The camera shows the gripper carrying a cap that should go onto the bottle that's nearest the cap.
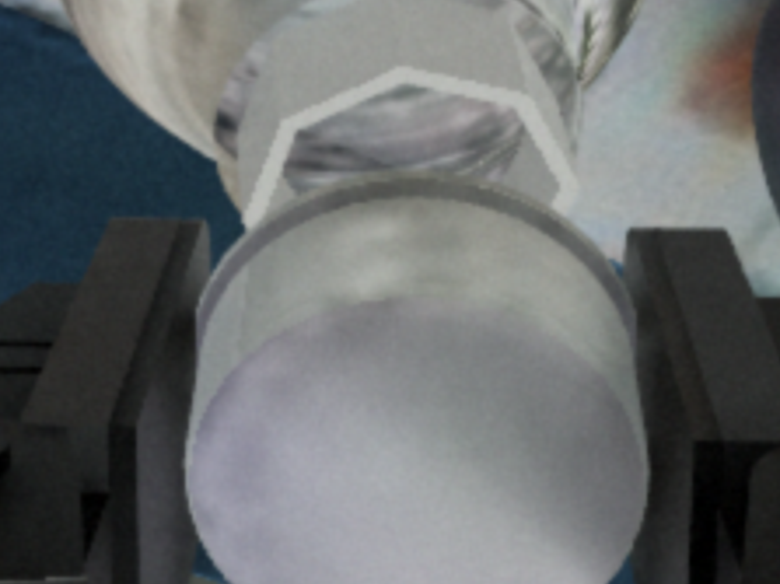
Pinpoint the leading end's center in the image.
(415, 363)
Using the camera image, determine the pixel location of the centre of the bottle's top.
(411, 203)
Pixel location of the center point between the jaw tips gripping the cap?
(413, 385)
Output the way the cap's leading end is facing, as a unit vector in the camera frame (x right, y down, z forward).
[0.04, -0.42, 0.90]
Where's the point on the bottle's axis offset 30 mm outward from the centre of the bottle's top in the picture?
(466, 497)
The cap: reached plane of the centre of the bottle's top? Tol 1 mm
No
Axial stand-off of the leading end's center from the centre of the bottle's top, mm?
17 mm
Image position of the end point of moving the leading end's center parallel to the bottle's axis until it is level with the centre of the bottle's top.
(388, 204)
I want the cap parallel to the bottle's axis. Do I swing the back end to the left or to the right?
Right
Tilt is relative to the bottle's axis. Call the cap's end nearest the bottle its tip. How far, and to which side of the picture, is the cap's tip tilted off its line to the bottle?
6° to the right
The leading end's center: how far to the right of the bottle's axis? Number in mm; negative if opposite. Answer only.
-2
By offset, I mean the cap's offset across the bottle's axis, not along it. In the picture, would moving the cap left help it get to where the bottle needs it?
No
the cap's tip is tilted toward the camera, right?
no
